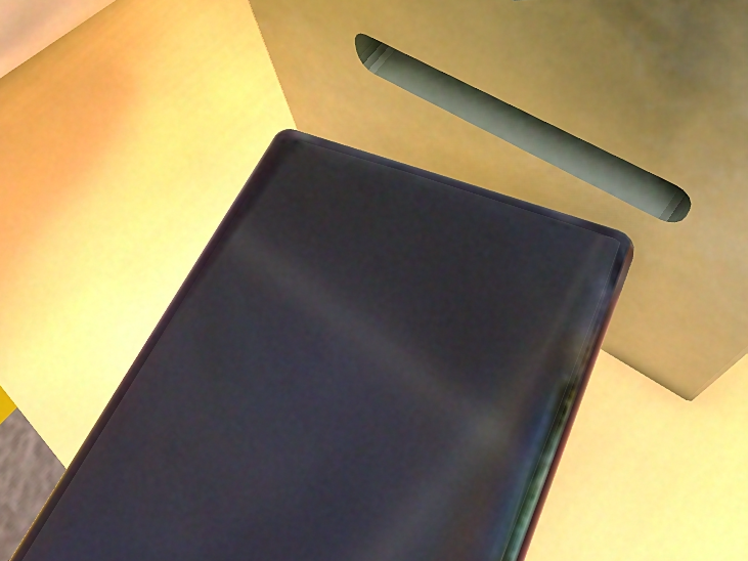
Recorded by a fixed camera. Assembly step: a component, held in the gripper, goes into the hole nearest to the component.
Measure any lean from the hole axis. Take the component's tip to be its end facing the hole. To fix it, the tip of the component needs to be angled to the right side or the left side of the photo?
It needs to be angled to the right side.
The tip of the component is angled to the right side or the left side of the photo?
It is angled to the left side.
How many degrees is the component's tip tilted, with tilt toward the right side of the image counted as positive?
-10.7°
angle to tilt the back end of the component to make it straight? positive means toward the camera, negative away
-5.8°
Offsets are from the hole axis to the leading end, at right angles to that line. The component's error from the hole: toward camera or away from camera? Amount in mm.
Away from camera, 1.3 mm.
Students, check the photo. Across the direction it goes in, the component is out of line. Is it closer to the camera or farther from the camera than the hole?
Farther
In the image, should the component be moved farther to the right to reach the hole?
Yes
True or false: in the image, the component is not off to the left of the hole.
False
